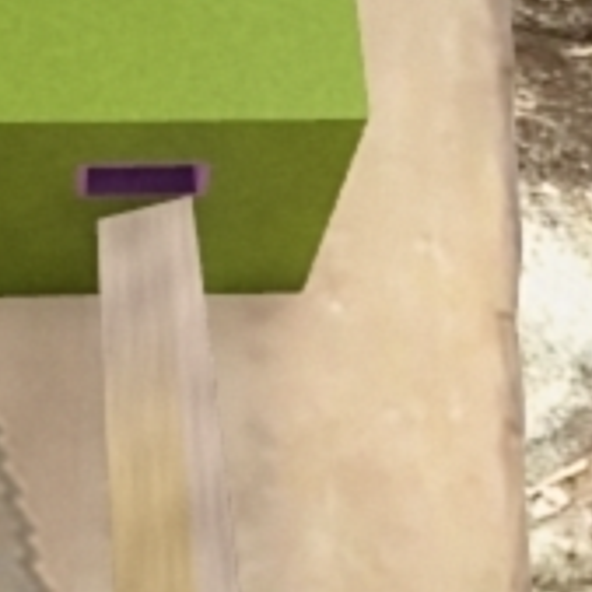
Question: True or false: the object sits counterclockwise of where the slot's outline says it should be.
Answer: True.
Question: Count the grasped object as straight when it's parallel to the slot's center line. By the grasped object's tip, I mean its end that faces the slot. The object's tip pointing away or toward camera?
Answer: away
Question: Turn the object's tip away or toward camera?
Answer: toward
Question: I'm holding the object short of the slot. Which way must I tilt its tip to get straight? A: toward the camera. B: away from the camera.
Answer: A
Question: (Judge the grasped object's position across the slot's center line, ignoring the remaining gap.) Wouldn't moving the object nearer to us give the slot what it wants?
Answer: No
